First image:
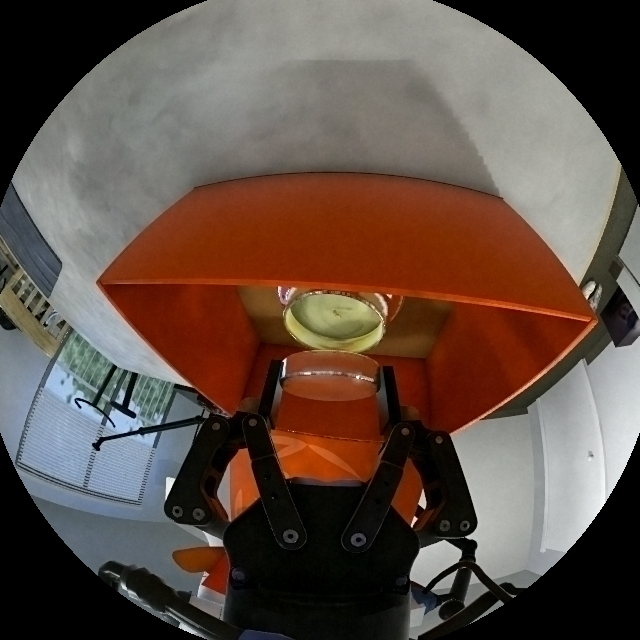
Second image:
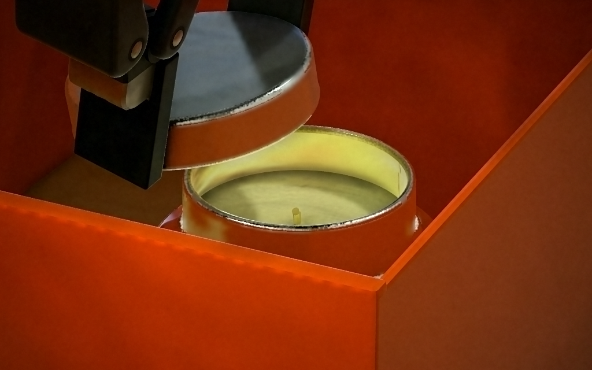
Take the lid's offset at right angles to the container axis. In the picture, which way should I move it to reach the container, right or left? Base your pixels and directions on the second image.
right

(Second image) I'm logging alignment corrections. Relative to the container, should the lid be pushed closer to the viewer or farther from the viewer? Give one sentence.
It should be pushed closer to the viewer.

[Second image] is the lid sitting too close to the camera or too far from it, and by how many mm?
too far from the camera, 14.4 mm

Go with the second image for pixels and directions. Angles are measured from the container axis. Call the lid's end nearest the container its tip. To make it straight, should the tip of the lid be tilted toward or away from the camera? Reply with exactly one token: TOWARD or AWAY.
TOWARD

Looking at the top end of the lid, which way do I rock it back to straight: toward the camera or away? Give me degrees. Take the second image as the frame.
Away from the camera, 2°

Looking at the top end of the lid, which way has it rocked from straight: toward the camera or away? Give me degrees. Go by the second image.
Toward the camera, 2°

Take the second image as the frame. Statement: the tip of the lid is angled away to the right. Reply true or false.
true
